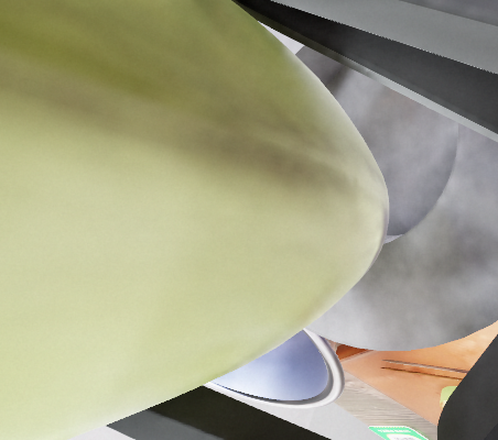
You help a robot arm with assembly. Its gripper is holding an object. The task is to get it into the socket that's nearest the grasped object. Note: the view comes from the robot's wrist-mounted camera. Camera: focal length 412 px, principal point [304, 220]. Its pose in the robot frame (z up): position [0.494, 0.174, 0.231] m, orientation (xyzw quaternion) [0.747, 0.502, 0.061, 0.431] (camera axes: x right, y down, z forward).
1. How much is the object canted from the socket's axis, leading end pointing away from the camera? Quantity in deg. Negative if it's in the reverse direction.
1
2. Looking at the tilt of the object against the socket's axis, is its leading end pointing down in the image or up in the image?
down
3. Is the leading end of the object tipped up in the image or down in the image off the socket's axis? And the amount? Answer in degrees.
10° down
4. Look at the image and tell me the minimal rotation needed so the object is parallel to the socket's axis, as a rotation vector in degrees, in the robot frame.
[2, 10, 2]
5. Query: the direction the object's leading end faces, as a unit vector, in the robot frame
[0.75, -0.05, -0.66]
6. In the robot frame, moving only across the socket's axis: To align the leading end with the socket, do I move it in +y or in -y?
+y
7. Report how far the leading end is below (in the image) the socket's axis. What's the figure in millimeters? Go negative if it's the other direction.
18.8
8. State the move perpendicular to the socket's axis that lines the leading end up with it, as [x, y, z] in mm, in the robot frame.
[-13.8, 9.1, -11.1]
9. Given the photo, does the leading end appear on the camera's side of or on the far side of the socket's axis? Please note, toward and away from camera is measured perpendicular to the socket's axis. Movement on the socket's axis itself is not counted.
far side
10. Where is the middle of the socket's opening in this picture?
[344, 140]
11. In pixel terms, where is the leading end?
[312, 213]
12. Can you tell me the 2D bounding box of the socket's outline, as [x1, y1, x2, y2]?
[261, 23, 457, 248]
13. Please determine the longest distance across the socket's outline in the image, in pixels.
227
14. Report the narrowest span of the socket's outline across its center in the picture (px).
195
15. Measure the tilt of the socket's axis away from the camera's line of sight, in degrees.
29
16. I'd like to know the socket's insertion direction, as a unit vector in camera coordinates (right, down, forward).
[0.57, -0.11, 0.81]
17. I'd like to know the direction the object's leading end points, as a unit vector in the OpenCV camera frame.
[0.55, 0.06, 0.83]
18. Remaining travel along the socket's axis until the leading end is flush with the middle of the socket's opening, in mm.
7.5 mm
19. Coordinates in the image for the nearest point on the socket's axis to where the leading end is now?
[330, 139]
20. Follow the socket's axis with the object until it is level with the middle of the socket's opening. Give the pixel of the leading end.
[327, 210]
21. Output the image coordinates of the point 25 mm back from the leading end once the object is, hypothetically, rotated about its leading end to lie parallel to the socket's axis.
[247, 224]
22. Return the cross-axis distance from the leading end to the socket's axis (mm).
19.9
